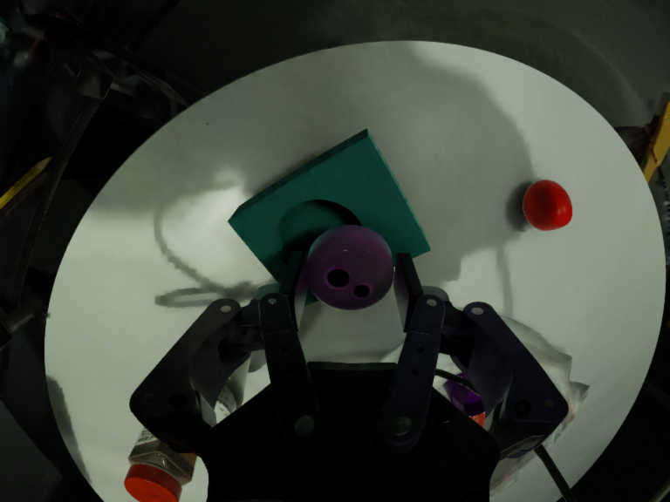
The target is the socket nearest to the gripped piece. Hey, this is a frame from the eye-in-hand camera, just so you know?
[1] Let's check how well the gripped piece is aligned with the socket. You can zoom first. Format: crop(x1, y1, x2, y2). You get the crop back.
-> crop(230, 130, 460, 360)
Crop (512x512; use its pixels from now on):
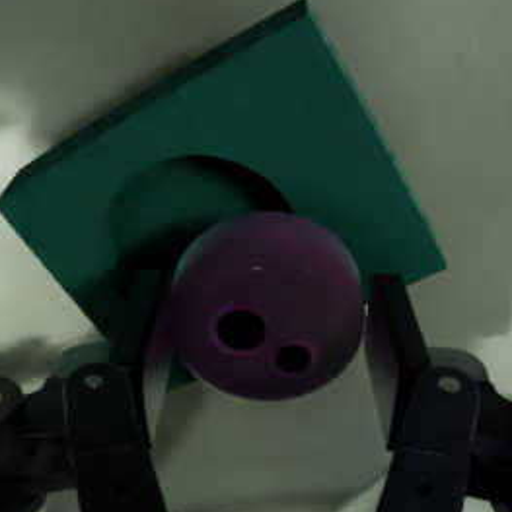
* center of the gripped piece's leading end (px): x=266, y=294
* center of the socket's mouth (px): x=198, y=250
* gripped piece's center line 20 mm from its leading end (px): x=265, y=345
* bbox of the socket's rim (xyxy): [99, 155, 303, 333]
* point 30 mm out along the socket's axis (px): x=184, y=323
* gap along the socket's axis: 9.1 mm
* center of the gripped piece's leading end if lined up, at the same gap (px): x=194, y=270
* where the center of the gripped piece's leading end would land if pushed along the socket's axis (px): x=266, y=273
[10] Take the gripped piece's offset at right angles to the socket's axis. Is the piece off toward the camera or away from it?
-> away
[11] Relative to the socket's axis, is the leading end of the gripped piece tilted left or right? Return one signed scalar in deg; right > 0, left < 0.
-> -1
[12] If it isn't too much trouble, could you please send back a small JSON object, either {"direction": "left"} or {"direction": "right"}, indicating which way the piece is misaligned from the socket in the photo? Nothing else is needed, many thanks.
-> {"direction": "right"}
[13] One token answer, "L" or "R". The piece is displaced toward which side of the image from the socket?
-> R
